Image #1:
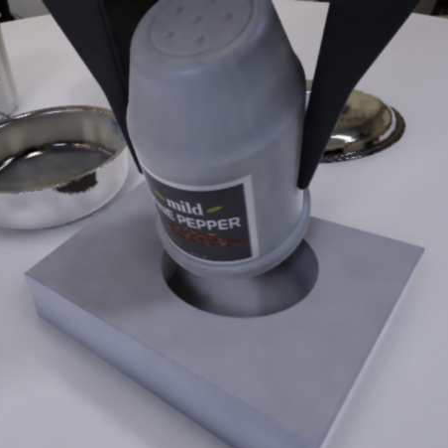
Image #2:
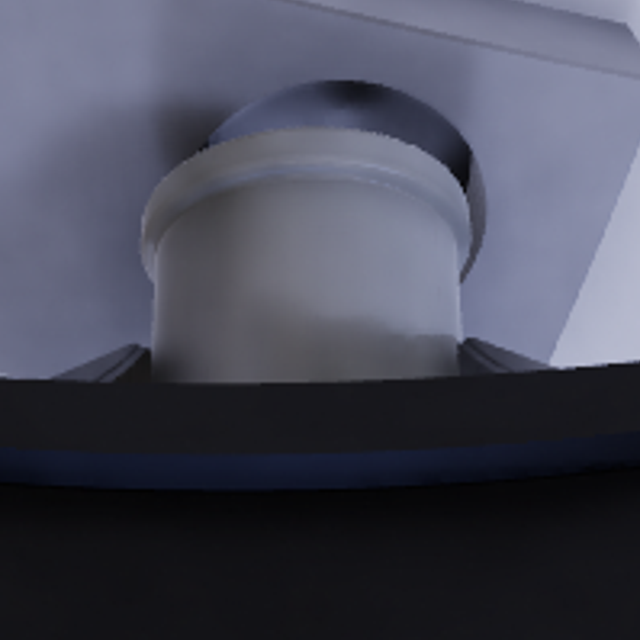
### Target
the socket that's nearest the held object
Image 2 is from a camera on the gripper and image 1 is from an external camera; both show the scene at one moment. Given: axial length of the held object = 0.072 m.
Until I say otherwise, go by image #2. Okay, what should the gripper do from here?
Swing the held object's tail end 25.3 deg towards the camera, pivoting on its leading end. Move the held object 3.9 mm right and 7.8 mm away from the camera. Then guide it straight in.
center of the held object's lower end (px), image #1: x=229, y=213
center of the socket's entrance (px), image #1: x=235, y=260
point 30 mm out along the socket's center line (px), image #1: x=240, y=179
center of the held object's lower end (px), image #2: x=305, y=223
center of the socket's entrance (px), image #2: x=332, y=224
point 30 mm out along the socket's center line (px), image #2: x=341, y=340
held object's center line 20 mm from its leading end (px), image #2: x=308, y=348
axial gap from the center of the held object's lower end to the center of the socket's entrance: 12.4 mm
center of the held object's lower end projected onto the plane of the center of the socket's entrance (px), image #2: x=303, y=181
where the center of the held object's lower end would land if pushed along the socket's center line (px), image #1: x=227, y=243
